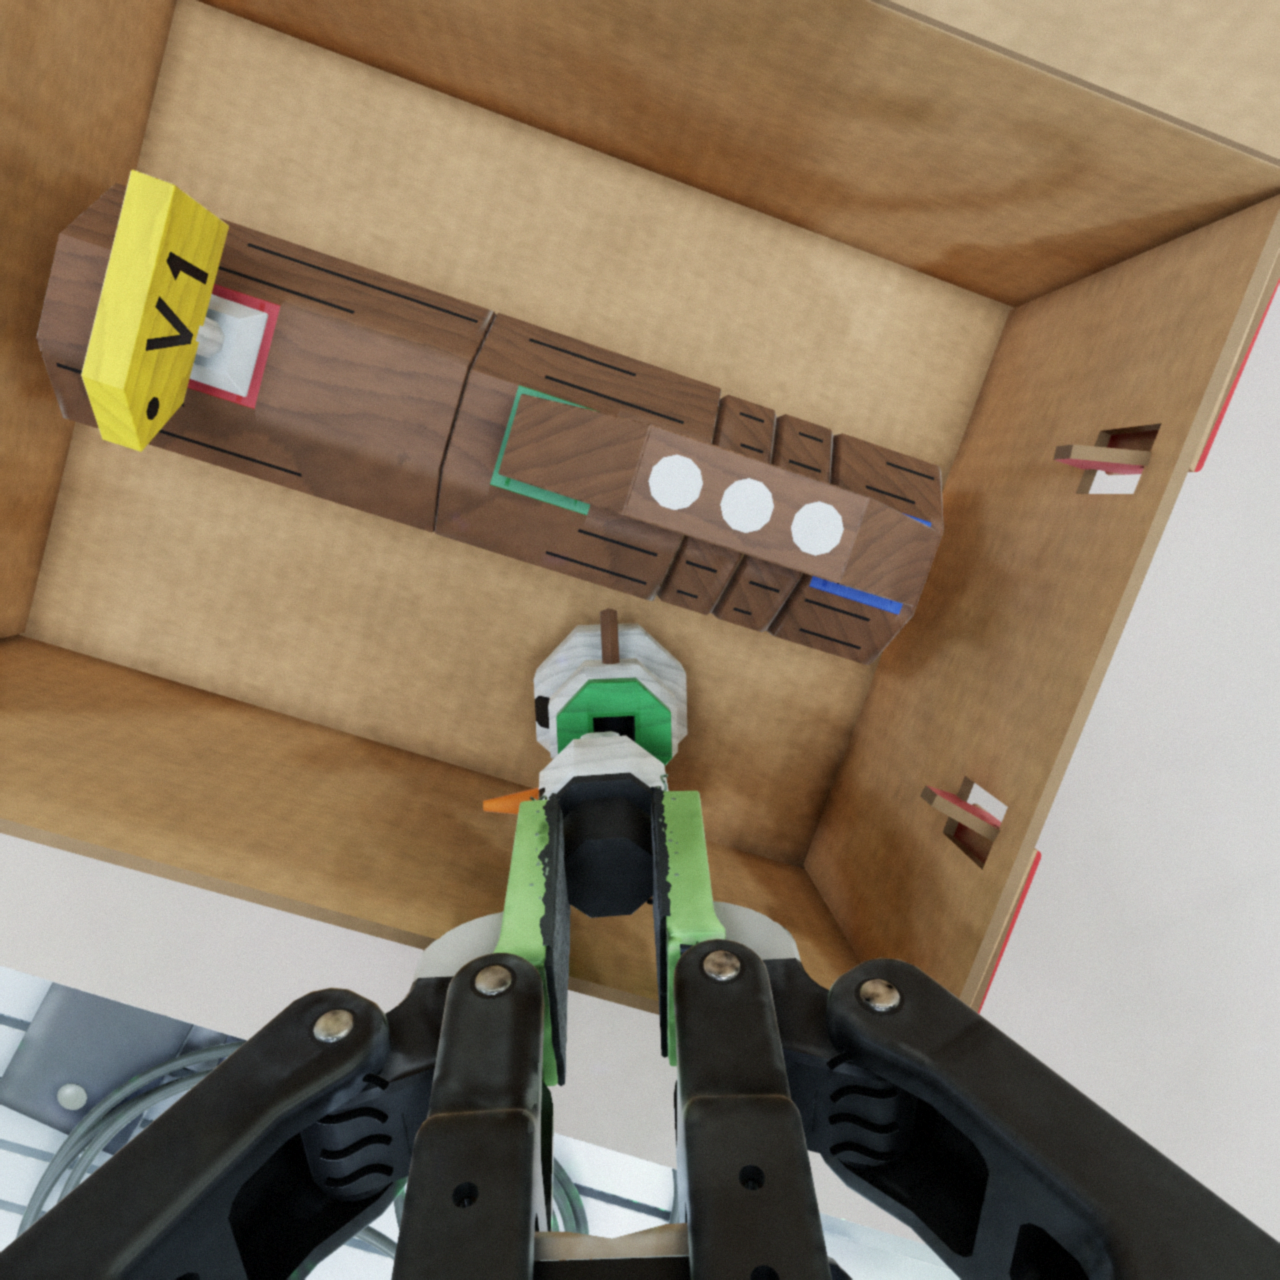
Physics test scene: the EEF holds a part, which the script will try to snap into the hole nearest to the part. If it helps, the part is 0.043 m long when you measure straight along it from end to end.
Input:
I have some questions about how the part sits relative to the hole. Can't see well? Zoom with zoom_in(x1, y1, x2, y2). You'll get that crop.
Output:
zoom_in(470, 680, 640, 850)
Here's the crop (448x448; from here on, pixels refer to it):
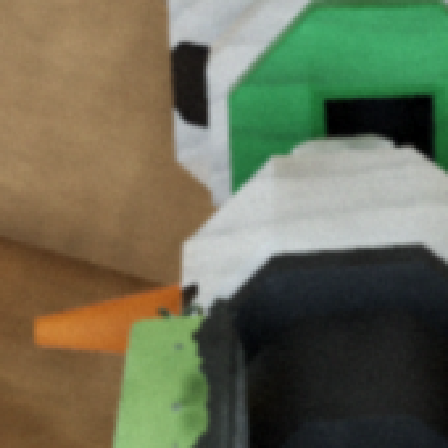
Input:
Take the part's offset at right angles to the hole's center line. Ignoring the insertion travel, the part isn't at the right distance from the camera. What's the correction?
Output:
Move it farther from the camera.
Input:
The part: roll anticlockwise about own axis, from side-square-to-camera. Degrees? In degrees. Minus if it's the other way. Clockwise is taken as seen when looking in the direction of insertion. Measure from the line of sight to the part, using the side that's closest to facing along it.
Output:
0
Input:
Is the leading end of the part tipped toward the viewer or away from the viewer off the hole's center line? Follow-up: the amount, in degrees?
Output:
Toward, 17°
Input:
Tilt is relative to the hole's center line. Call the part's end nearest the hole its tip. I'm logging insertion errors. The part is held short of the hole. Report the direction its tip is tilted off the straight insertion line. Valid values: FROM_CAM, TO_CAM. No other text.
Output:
TO_CAM
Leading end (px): (344, 165)
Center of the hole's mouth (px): (381, 153)
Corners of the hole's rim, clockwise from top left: (316, 95), (441, 90), (445, 211), (321, 216)
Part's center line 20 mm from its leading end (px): (352, 313)
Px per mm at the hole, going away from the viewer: 11.7
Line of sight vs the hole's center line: 15°
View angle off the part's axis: 32°
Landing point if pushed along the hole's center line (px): (343, 148)
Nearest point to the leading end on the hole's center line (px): (383, 171)
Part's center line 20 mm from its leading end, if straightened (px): (348, 239)
